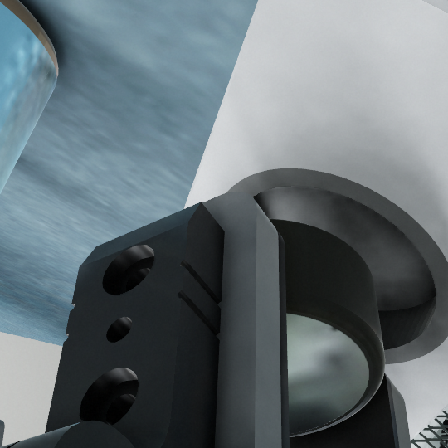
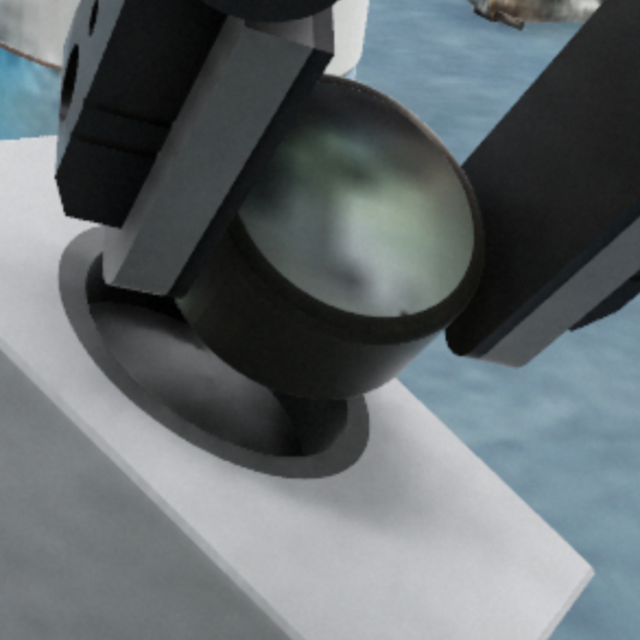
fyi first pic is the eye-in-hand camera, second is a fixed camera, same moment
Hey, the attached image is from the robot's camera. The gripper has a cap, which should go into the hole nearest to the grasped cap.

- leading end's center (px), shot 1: (261, 293)
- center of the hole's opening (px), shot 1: (326, 274)
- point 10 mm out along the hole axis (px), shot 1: (298, 323)
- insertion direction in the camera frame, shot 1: [0.49, -0.66, 0.58]
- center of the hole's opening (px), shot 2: (223, 346)
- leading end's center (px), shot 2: (297, 273)
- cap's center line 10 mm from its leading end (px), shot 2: (339, 223)
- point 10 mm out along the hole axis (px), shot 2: (274, 274)
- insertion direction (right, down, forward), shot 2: [-0.58, 0.65, 0.49]
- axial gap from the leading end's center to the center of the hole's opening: 8.8 mm
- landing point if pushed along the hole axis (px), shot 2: (253, 333)
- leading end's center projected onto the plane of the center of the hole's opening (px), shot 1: (287, 251)
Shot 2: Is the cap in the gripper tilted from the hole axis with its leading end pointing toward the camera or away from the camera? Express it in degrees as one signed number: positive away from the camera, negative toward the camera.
26
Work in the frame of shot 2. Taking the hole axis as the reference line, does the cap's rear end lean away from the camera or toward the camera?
toward
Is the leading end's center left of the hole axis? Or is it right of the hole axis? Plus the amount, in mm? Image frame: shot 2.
right, 1.7 mm
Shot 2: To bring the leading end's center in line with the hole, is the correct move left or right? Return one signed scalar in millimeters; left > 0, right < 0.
1.7
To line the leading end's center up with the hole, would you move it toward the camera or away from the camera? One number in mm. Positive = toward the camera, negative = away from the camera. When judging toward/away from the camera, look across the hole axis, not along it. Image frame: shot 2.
6.1
